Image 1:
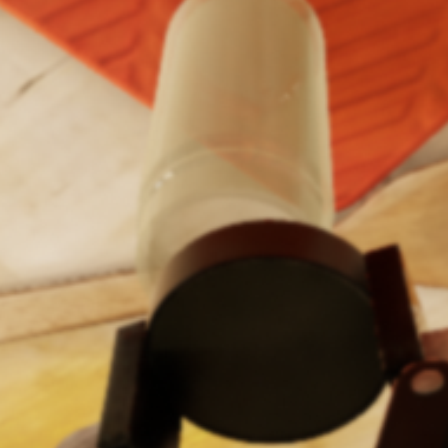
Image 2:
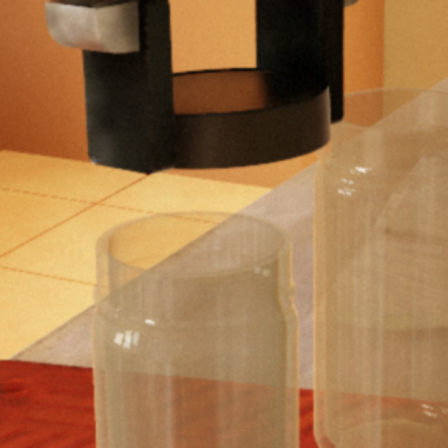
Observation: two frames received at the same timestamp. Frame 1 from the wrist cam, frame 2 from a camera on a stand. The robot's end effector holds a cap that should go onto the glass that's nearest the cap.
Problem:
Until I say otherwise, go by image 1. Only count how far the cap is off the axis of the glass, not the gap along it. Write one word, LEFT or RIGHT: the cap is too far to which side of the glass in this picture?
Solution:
RIGHT
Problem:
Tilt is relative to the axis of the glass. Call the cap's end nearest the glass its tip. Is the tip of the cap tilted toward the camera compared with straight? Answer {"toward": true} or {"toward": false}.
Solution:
{"toward": false}
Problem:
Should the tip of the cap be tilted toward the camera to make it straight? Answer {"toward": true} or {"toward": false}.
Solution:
{"toward": true}
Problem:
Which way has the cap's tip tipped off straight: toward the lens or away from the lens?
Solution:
Away from the lens, by 4°.
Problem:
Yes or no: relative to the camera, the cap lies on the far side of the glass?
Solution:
No
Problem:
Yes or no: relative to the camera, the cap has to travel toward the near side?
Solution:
No
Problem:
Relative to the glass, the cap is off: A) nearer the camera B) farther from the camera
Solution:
A
